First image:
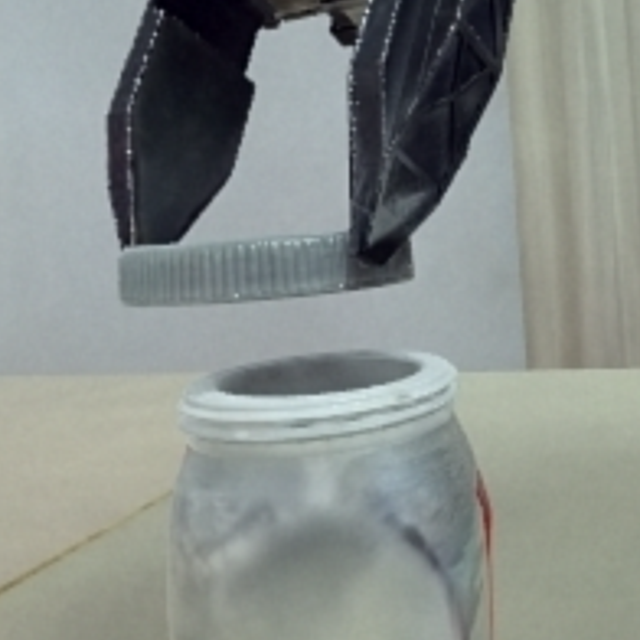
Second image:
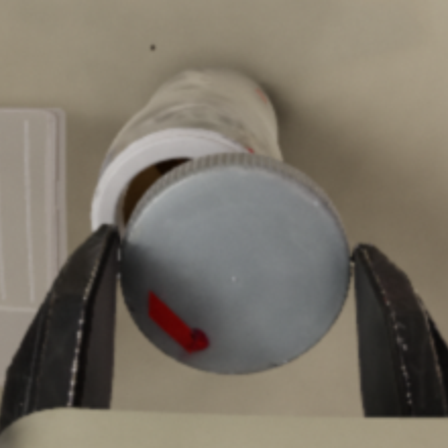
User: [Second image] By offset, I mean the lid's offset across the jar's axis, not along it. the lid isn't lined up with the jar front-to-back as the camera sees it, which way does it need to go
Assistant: forward, toward the camera
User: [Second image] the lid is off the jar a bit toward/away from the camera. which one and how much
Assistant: away, 2 mm
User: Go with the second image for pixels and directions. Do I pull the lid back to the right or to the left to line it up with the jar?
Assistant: left
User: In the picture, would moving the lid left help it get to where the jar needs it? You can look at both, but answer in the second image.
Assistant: Yes
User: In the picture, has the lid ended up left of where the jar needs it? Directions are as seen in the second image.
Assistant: No
